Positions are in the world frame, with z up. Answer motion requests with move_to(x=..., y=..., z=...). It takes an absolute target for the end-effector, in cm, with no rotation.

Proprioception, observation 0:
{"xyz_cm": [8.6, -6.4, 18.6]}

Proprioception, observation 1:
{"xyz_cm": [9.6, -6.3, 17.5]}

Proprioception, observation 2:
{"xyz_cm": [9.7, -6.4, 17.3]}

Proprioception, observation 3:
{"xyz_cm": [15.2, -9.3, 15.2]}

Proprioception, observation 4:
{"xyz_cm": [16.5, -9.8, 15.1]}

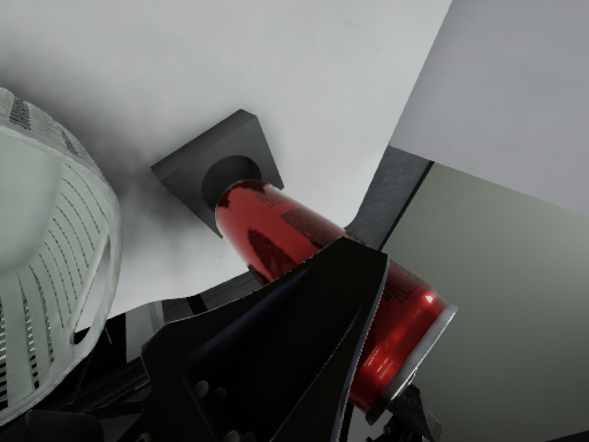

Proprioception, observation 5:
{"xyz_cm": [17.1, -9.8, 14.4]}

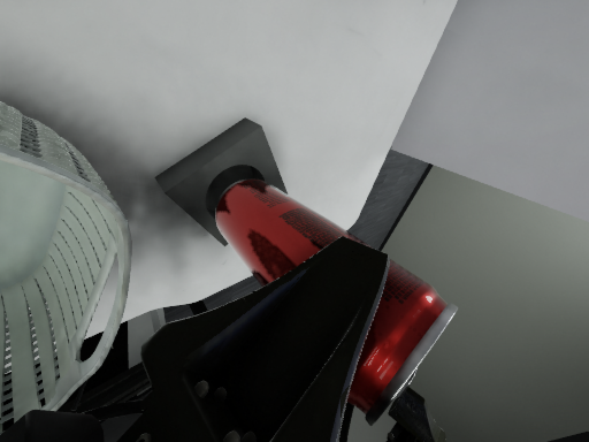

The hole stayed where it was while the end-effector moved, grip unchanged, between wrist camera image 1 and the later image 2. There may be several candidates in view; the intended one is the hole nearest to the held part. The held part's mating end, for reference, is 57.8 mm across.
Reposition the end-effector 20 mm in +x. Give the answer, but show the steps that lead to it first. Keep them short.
Now at [17.1, -9.8, 14.4]
Move by [2.0, 0.0, 0.0]
x: 17.1 + 2.0 = 19.1
y: -9.8 + 0.0 = -9.8
z: 14.4 + 0.0 = 14.4
So: move_to(x=19.1, y=-9.8, z=14.4)
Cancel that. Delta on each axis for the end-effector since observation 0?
[8.5, -3.4, -4.2]
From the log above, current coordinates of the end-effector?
[17.1, -9.8, 14.4]
